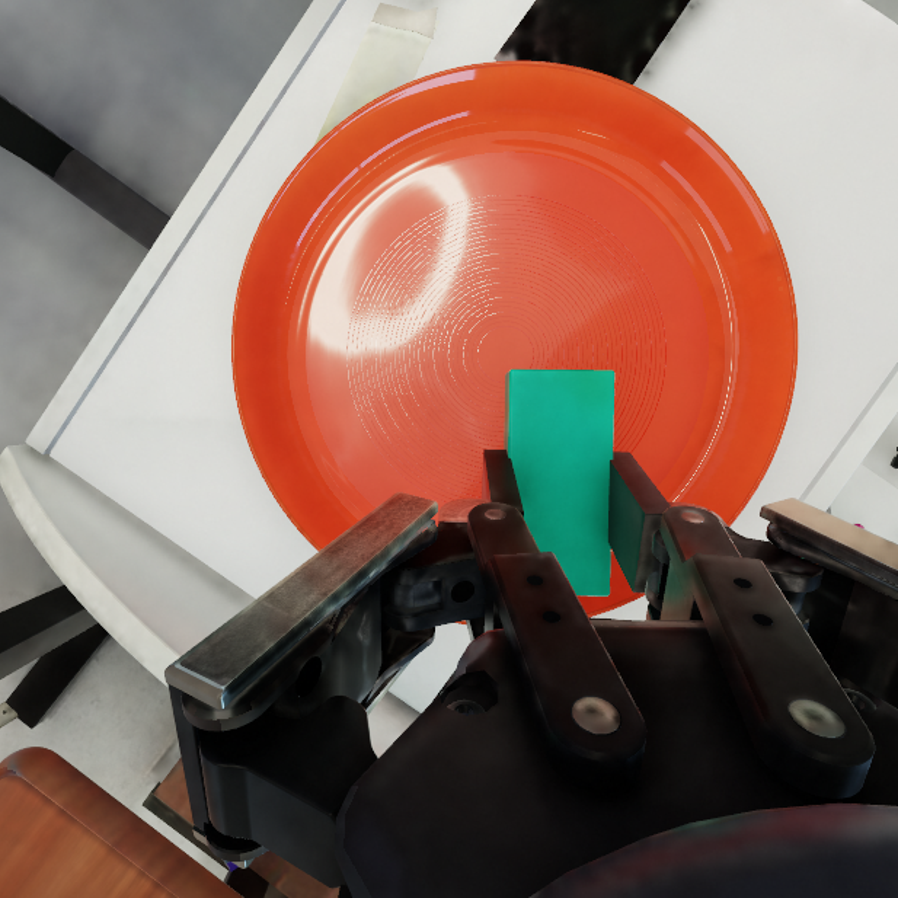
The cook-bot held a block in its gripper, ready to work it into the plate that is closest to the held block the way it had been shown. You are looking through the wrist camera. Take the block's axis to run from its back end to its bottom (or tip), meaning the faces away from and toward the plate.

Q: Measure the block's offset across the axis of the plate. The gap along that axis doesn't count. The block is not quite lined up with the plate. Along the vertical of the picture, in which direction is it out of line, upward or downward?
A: Downward
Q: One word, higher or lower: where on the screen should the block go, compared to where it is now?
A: higher
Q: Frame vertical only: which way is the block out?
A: Toward the bottom
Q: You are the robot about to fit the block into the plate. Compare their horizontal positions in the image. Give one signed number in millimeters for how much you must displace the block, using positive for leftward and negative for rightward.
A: +10 mm
